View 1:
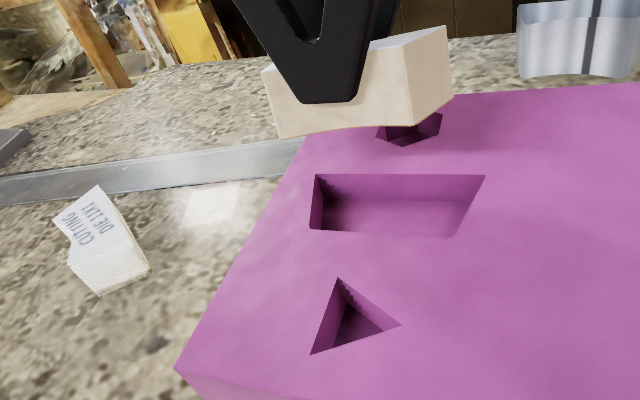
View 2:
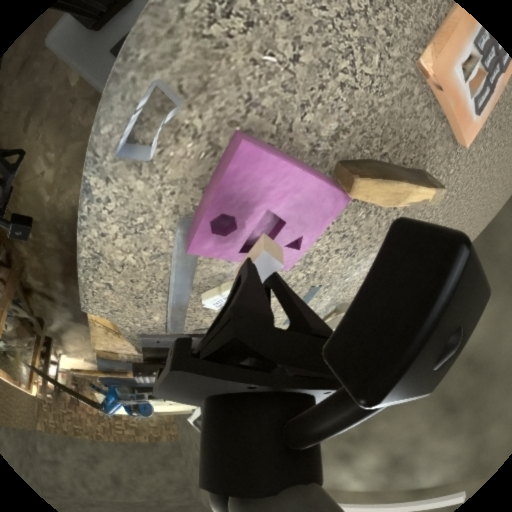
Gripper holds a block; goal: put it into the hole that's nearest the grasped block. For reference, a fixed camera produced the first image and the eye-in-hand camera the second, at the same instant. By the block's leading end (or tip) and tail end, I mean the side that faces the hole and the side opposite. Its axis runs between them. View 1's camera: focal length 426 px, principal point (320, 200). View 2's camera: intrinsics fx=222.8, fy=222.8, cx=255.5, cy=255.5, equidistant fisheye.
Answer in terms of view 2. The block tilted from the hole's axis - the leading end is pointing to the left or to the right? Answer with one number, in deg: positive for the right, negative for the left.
13.9
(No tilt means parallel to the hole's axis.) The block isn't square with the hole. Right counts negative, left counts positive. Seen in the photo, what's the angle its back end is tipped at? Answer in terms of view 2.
13.9°
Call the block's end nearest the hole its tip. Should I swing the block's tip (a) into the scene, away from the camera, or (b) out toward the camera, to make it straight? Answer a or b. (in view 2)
b
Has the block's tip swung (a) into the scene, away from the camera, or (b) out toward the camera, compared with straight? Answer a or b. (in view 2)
a
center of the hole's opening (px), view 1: (385, 201)
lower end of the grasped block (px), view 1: (355, 120)
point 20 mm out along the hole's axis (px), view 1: (372, 144)
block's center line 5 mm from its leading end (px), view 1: (351, 102)
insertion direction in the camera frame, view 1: [0.26, 0.73, 0.63]
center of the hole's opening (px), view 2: (263, 235)
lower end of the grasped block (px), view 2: (259, 258)
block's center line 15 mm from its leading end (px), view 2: (259, 272)
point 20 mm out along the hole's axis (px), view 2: (270, 252)
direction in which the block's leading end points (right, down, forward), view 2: [0.02, -0.71, 0.70]
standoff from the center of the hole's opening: 22.3 mm
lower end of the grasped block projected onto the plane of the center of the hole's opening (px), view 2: (252, 238)
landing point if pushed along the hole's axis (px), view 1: (370, 183)
